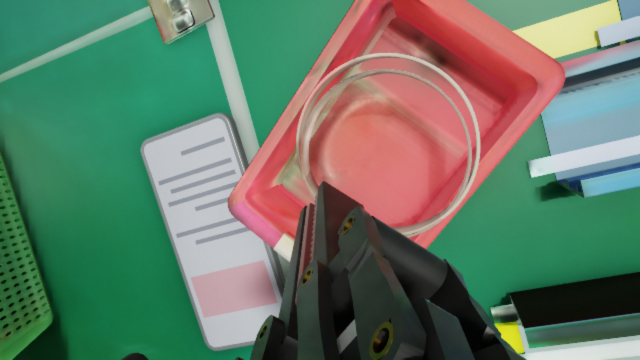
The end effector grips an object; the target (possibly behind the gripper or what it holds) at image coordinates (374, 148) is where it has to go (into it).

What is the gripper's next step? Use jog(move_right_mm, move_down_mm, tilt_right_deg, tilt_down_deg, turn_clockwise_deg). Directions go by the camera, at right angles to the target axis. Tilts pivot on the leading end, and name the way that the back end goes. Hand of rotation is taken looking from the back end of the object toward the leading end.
jog(-6.0, -0.6, 3, -3, 0)
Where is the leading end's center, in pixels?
(384, 152)
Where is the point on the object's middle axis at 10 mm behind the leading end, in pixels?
(380, 155)
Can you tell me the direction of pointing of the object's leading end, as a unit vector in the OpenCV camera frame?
[0.32, -0.19, 0.93]
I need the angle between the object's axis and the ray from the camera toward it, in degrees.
12
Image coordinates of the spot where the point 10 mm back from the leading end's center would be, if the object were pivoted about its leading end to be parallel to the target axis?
(382, 154)
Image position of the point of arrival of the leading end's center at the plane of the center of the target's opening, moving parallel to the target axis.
(387, 150)
